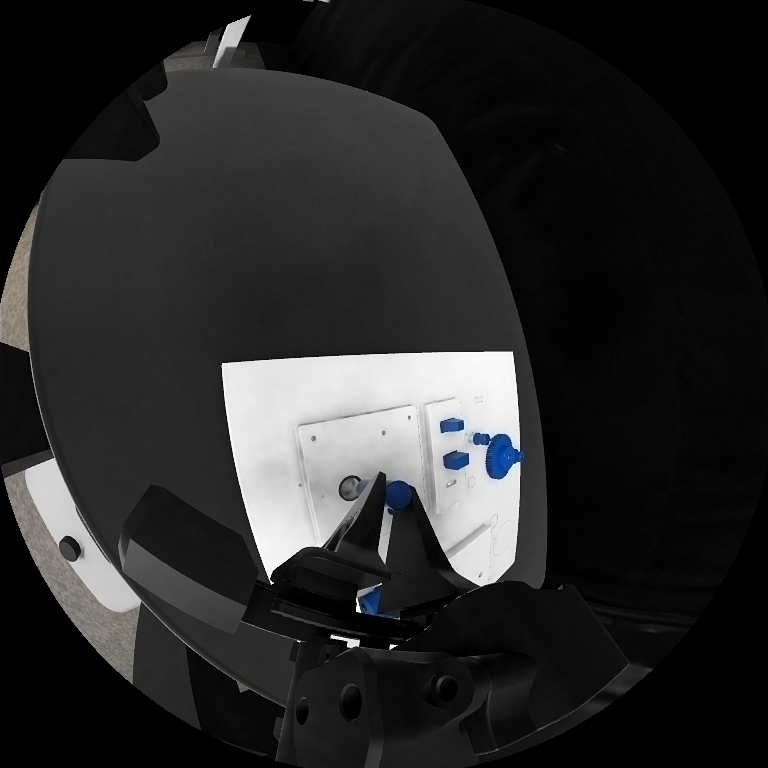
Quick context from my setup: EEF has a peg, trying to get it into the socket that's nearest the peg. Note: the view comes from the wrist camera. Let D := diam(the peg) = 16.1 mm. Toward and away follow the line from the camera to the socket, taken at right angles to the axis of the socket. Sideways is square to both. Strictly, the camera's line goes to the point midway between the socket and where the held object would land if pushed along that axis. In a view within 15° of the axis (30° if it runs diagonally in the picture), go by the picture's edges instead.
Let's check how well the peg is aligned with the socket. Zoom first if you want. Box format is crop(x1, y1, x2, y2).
crop(310, 420, 440, 550)
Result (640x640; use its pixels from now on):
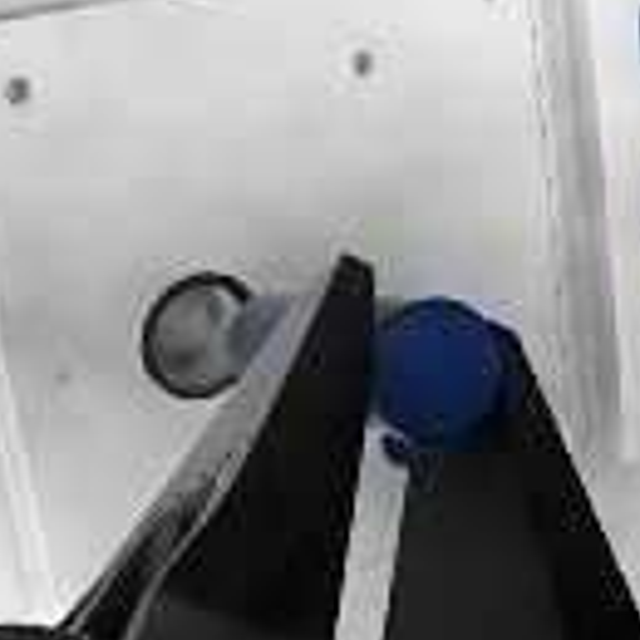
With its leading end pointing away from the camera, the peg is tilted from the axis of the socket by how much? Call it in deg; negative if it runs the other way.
17.3
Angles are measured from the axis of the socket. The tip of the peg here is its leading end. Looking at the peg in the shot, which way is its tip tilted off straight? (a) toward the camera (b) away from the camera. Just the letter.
b
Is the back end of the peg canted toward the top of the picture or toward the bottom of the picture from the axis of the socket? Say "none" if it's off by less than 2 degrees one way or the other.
Up
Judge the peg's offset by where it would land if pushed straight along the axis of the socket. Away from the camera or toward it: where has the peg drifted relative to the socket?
Toward it
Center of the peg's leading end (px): (281, 343)
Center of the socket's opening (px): (201, 337)
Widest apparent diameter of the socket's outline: 105 px
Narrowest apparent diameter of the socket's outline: 90 px
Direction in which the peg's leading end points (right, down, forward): [-0.39, 0.29, 0.87]
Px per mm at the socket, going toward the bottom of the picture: 6.2
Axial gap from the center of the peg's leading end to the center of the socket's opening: 26.1 mm
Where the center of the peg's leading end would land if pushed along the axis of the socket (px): (190, 300)
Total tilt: 17.9 degrees
